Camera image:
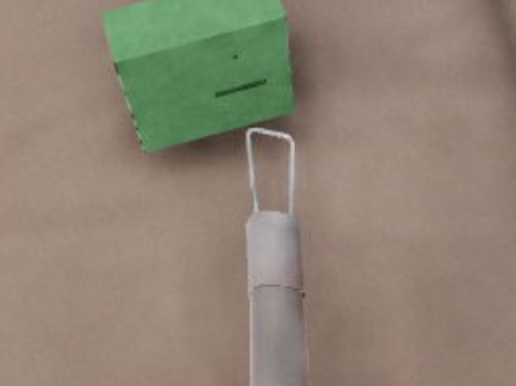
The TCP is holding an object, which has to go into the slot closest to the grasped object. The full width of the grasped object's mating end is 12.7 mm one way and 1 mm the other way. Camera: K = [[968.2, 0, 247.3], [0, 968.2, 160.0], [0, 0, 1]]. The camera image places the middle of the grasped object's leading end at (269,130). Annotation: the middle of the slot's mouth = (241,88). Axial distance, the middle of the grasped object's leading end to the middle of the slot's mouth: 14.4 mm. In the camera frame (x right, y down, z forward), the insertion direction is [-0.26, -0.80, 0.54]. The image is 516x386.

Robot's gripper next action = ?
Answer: Tilt the object's tail end 12.4° right and 9.1° away from the camera, pivoting on its leading end. Twist it 24.3° counterclockwise, as seen from its tail end. Shift the object 3.5 mm left and 1.1 mm toward the camera. Then push it straight in.
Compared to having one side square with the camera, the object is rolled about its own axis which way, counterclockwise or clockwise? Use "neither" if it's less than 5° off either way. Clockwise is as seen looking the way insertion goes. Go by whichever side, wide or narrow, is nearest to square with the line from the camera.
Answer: clockwise
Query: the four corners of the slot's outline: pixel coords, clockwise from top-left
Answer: (214,93), (266,78), (267,83), (215,97)
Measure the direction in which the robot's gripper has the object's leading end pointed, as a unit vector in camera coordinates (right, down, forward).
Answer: [-0.02, -0.77, 0.64]
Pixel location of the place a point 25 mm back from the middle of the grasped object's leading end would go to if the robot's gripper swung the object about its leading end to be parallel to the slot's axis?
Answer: (298,214)
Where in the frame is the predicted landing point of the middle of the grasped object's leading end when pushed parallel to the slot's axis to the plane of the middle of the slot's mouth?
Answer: (254,86)
